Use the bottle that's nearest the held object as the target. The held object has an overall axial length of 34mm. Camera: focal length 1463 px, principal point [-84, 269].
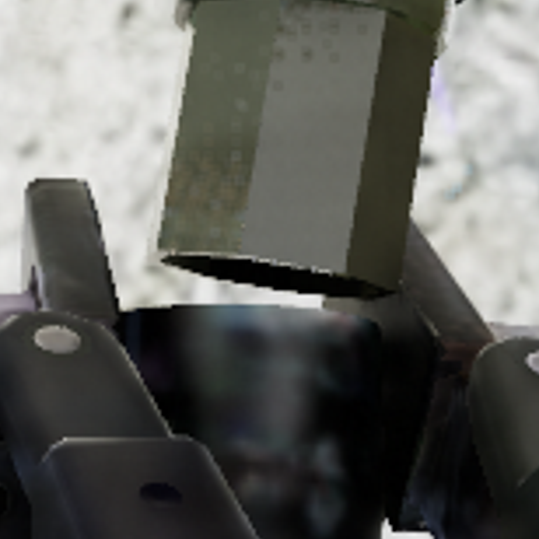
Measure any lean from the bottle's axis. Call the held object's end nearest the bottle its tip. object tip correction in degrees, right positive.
9
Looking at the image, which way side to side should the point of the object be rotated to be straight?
Right
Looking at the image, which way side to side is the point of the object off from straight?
Left
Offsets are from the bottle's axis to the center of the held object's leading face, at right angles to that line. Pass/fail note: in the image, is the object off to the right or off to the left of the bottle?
Off to the left
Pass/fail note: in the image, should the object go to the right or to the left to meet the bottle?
To the right
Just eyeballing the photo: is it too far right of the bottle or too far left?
It's too far left.
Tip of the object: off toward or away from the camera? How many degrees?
Away, 5°
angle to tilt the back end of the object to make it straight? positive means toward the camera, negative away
-5°
